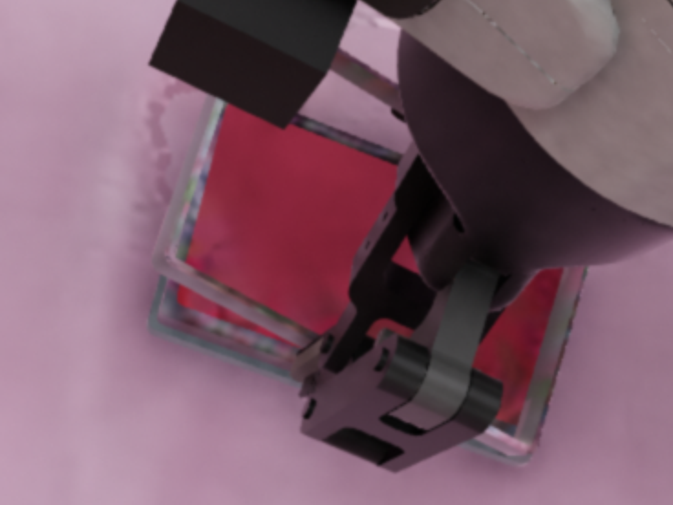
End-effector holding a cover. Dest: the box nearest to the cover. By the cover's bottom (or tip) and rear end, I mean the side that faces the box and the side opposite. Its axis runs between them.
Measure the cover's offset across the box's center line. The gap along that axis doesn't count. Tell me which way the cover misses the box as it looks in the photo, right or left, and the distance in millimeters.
Left, 6.3 millimeters
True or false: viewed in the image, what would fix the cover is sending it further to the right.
True
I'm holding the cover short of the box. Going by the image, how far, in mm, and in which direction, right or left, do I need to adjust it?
6.3 mm, right
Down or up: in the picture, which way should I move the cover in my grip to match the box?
down
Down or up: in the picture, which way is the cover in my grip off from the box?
up
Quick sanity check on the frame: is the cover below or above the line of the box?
Above
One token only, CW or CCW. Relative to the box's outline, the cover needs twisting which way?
CCW
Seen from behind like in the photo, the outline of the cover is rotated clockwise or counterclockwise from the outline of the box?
clockwise
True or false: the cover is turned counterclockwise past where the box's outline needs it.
False
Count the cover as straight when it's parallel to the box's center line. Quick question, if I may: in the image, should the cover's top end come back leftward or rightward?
It should come back 15° leftward.
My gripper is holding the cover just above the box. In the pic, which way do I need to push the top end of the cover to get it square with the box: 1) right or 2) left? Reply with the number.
2
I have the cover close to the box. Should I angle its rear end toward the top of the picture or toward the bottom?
Top
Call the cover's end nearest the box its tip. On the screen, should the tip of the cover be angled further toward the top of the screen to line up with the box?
No
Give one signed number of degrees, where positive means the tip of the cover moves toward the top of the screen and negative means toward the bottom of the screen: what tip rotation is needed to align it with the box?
-5
